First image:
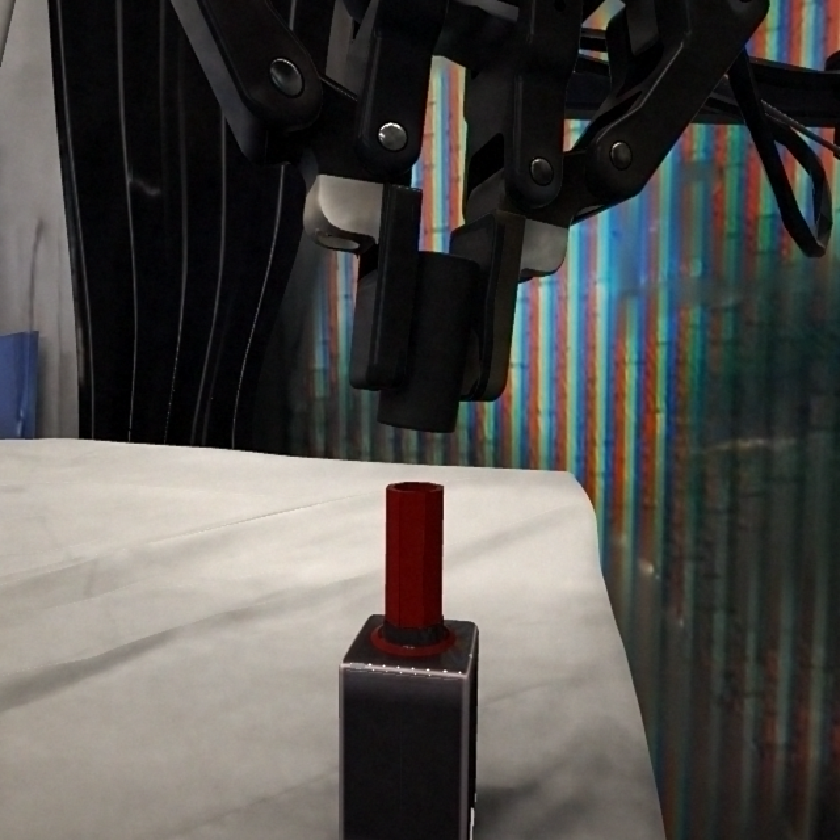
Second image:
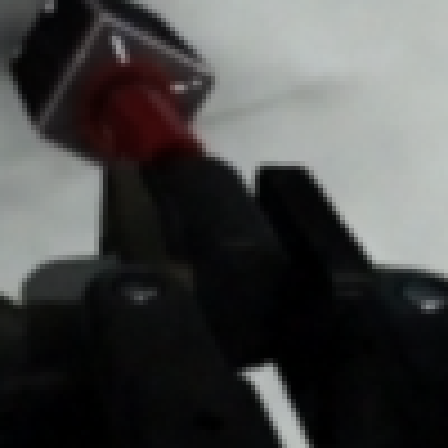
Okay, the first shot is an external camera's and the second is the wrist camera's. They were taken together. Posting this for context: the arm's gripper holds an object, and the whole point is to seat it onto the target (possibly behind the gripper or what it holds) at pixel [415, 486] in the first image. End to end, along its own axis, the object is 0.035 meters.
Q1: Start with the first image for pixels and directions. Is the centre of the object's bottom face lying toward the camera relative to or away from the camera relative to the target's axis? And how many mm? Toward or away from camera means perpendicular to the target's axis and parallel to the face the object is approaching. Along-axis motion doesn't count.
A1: Away, 0.4 mm
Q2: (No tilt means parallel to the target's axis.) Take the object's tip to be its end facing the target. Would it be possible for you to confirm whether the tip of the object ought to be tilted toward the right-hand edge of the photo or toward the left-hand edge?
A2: It ought to be tilted toward the right-hand edge.
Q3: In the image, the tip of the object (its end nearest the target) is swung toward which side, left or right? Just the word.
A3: left
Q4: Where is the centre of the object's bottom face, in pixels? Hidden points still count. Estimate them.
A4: (415,426)
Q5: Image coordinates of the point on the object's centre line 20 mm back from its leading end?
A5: (429,331)
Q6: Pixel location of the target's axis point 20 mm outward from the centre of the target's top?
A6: (415,391)
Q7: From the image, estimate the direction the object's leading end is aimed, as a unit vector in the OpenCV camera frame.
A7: [-0.15, 0.99, 0.09]
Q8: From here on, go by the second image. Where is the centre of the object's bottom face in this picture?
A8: (194,207)
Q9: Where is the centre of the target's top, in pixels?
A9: (172,172)
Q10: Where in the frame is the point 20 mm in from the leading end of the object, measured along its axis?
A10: (216,260)
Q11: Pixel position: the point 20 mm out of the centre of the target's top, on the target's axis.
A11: (209,225)
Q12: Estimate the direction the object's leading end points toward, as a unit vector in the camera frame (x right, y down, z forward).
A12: [0.02, -0.18, 0.98]
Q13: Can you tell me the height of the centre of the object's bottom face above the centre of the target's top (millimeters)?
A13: 12.7 mm
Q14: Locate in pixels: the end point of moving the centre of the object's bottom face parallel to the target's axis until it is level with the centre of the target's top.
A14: (171,175)
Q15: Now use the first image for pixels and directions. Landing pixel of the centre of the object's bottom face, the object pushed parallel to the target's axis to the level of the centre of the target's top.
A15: (415,486)
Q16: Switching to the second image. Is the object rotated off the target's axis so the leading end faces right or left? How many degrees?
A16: Right, 8 degrees
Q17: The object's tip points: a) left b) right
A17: b
